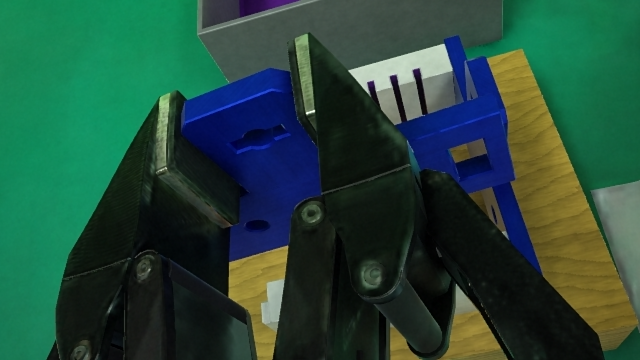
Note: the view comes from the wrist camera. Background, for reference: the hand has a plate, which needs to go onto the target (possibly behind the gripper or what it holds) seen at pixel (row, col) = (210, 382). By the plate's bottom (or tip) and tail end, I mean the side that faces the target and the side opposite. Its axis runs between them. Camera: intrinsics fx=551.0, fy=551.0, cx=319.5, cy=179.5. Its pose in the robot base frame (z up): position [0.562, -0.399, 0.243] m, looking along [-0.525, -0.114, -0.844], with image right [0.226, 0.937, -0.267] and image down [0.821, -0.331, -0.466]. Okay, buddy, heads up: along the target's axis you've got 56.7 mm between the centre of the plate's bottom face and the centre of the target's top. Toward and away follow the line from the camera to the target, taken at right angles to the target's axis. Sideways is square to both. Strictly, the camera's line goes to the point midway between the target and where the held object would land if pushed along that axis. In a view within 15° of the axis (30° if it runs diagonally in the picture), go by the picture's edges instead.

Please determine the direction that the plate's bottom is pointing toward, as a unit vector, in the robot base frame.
[0.03, 0.13, -0.99]
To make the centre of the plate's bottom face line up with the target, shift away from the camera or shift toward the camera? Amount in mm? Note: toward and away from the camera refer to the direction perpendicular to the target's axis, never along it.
Away, 26.1 mm
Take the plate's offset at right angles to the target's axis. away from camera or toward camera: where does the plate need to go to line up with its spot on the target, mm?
away from camera, 26.1 mm
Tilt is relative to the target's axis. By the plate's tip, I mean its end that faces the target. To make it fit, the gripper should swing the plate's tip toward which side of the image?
Left
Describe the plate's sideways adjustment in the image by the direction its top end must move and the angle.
Right, 7°
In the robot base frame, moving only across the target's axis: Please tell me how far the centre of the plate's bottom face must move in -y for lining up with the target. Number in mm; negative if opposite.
-10.4
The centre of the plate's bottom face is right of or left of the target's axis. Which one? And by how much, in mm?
Left, 13.8 mm
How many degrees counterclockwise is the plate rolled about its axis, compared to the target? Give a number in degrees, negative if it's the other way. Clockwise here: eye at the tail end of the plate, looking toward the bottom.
-1
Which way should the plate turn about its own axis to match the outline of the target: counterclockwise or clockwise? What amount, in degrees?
Counterclockwise, 1°
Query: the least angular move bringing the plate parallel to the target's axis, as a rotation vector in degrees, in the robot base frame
[-7, 2, 0]
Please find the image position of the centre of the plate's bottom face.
(343, 220)
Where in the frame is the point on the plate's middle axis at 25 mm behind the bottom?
(309, 184)
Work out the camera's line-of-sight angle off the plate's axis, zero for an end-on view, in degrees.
31°
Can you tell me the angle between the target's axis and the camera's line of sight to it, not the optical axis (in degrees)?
27°
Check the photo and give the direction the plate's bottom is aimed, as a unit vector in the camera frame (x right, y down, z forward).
[0.39, 0.44, 0.81]
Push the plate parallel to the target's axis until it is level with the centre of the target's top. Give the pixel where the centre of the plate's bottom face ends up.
(377, 280)
